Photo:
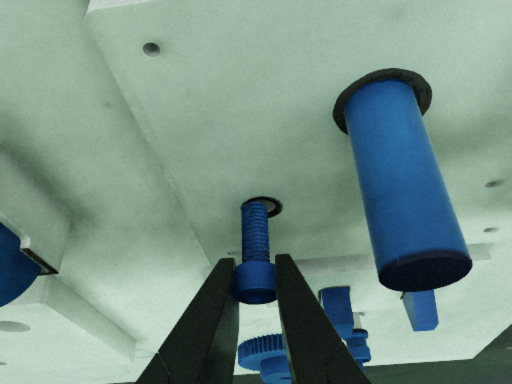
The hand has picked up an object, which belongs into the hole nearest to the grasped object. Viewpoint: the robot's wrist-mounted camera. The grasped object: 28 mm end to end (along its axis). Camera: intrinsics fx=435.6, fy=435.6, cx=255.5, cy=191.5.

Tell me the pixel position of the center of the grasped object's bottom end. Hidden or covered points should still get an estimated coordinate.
(254,208)

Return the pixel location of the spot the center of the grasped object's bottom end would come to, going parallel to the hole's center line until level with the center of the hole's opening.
(254,205)

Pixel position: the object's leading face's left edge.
(241,209)

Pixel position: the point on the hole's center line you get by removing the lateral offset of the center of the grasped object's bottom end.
(261,211)

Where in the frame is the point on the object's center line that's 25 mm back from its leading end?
(256,287)

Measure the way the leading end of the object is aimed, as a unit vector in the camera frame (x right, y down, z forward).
[-0.03, -0.82, 0.57]

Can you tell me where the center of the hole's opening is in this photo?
(261,208)

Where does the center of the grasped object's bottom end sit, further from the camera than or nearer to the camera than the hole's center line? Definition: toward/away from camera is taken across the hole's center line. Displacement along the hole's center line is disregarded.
nearer

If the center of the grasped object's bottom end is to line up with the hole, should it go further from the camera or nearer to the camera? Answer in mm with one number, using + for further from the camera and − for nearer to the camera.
1.8

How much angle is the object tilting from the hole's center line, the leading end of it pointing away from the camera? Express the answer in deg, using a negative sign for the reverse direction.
0

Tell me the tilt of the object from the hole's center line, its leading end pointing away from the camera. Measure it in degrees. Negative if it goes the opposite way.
0
